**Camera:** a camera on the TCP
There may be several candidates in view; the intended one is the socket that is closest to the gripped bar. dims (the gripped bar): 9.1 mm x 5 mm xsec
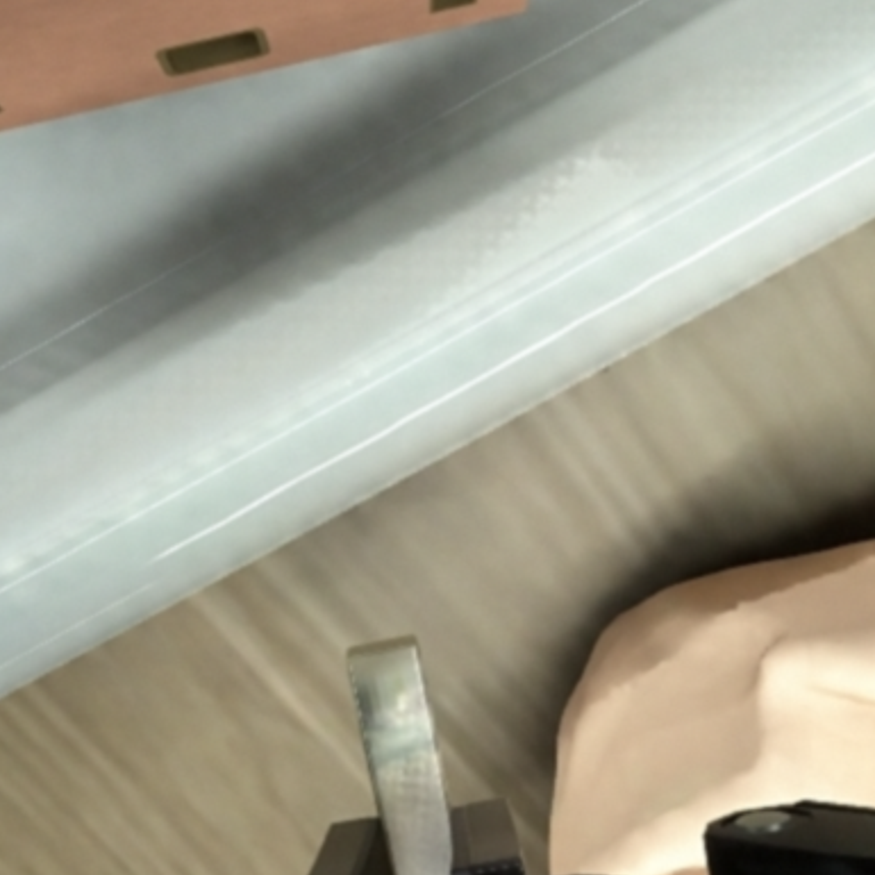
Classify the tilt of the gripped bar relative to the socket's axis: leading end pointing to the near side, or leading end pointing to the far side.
near side
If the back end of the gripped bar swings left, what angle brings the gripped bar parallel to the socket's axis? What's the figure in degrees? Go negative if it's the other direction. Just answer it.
-1
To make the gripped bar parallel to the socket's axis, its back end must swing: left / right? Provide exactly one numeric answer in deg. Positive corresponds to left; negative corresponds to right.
-1
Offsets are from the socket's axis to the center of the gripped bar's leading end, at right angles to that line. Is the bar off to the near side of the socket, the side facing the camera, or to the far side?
far
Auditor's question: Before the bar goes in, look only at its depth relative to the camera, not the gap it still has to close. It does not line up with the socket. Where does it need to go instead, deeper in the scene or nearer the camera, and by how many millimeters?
Nearer the camera, 1.8 mm
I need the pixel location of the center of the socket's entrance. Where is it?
(213,52)
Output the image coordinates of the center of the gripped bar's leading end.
(381,644)
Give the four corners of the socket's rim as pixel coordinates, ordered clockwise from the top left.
(162,51), (254,30), (262,54), (175,74)
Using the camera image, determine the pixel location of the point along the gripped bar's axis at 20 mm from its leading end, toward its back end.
(412,795)
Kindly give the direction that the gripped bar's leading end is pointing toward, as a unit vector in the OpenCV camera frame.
[-0.19, -0.97, -0.15]
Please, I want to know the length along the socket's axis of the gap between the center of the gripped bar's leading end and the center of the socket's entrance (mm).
75.9
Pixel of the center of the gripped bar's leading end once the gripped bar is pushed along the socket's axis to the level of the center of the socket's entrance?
(243,53)
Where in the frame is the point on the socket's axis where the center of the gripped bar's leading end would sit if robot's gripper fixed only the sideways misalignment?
(352,652)
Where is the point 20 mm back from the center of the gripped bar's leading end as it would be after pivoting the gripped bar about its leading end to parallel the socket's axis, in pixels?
(417,802)
